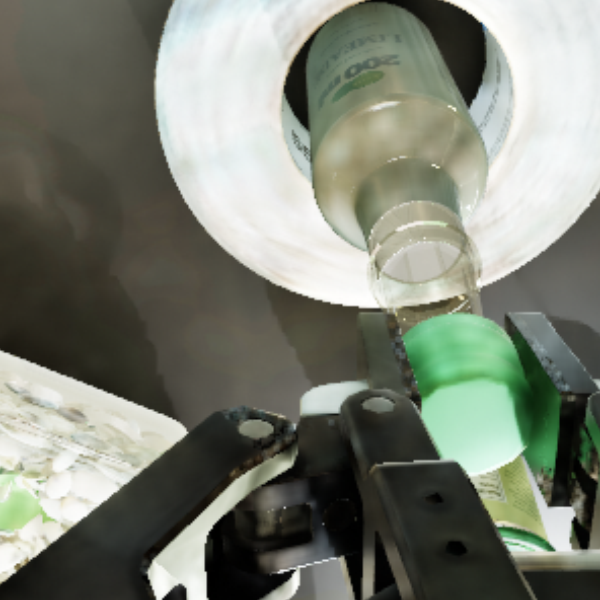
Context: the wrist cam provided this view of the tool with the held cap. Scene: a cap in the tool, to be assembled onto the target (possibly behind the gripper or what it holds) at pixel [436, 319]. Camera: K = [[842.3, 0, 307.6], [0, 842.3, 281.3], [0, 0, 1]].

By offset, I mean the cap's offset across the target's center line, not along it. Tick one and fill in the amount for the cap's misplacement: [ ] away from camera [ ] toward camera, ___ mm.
Away from camera, 3 mm

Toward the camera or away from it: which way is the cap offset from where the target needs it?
Away

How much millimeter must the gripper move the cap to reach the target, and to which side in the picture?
1 mm to the left
